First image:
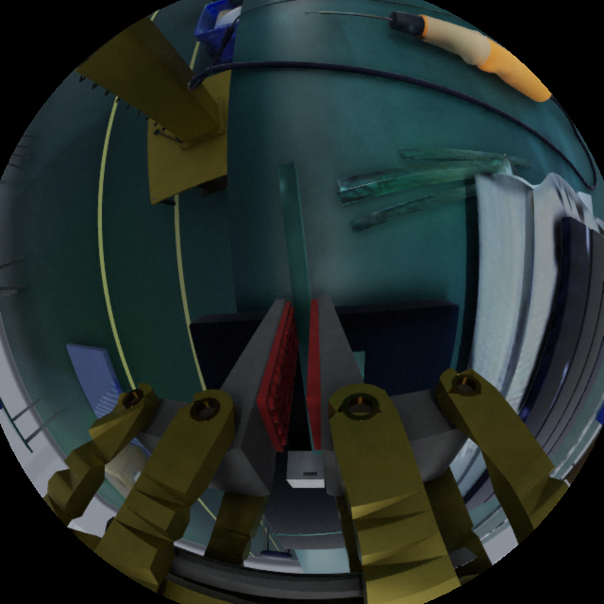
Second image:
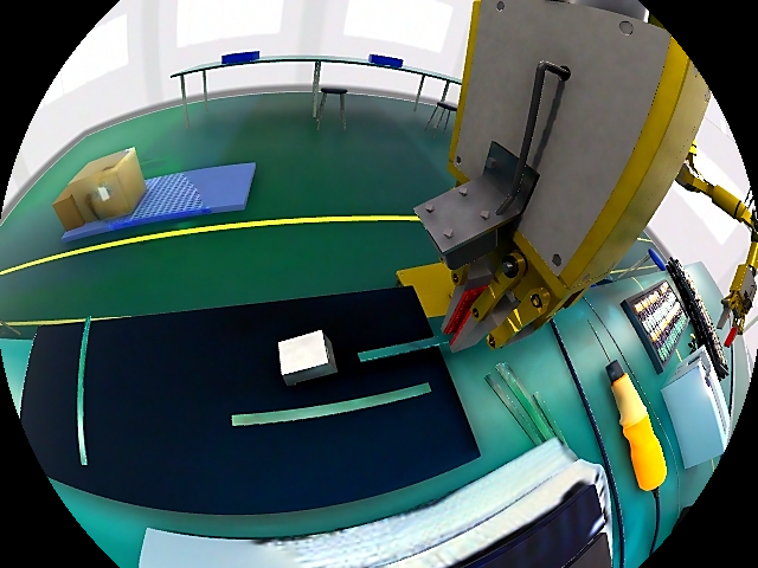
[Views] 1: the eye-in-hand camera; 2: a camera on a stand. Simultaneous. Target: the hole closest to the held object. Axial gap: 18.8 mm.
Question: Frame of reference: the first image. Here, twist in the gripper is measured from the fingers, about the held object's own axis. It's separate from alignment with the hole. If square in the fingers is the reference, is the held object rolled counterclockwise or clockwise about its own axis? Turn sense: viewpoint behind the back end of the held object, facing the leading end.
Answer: Clockwise

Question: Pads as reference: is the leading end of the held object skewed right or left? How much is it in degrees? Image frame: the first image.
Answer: 0.1° left

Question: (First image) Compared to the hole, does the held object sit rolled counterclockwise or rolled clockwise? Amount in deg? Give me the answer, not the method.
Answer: 18.9° clockwise

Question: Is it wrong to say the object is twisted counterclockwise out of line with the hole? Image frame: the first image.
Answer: Yes

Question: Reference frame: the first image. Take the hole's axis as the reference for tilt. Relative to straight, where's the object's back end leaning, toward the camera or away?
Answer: It's leaning away from the camera.

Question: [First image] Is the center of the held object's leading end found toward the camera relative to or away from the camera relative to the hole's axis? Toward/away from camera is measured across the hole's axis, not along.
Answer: Away

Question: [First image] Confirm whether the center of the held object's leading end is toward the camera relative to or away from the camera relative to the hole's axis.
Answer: Away
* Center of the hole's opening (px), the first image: (310, 473)
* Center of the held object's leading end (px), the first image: (318, 453)
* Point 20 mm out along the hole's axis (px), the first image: (307, 466)
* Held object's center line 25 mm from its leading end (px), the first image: (315, 425)
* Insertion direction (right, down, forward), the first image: [0.09, 0.84, 0.53]
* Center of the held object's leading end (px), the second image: (359, 357)
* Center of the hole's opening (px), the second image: (327, 352)
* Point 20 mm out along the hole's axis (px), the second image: (355, 344)
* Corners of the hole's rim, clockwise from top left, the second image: (325, 345), (327, 347), (329, 359), (328, 357)
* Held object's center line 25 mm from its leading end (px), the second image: (392, 350)
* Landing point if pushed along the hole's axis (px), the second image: (333, 365)
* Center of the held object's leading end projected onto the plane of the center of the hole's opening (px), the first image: (319, 461)

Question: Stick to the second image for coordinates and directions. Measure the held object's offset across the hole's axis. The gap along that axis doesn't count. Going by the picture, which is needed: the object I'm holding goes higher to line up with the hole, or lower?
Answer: higher

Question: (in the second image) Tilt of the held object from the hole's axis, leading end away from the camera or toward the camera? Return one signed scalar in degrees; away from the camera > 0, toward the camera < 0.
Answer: -19.7
